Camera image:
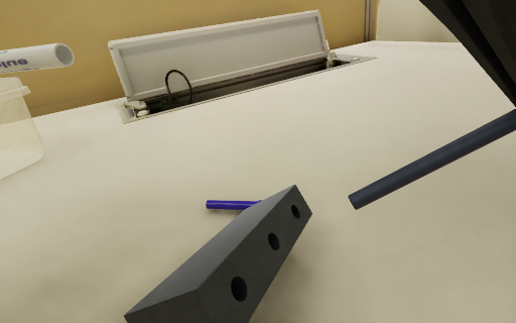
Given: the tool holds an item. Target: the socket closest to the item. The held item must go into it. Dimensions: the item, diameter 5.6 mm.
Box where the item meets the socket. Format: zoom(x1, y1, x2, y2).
zoom(230, 60, 480, 310)
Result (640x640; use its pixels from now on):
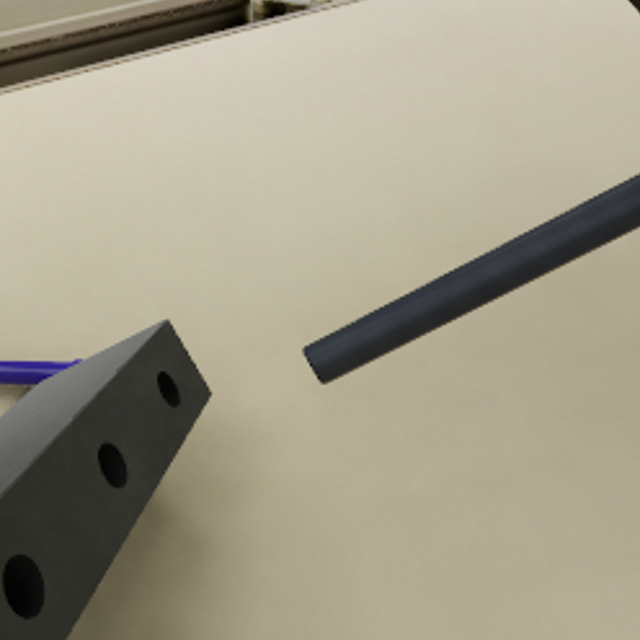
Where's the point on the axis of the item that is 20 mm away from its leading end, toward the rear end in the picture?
(455, 293)
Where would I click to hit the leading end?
(311, 367)
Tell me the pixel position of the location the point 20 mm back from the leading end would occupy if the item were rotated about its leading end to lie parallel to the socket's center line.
(463, 304)
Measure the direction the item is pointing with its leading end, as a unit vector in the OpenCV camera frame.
[-0.83, 0.50, 0.24]
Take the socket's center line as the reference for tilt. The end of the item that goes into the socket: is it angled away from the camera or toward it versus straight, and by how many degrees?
Toward the camera, 14°
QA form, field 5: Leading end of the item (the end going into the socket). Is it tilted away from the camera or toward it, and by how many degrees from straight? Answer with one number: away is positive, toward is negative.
-14°
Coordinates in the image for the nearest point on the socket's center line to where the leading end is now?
(312, 384)
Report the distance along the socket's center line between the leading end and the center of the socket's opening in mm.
32.6 mm
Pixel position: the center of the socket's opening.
(113, 465)
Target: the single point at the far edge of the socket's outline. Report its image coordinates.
(124, 460)
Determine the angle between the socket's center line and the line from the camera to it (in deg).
58
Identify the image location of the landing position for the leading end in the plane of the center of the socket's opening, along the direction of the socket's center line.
(118, 447)
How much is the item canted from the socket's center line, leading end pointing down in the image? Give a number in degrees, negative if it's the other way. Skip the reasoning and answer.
4
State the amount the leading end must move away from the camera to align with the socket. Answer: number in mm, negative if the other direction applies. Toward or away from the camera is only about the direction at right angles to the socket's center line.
-3.3
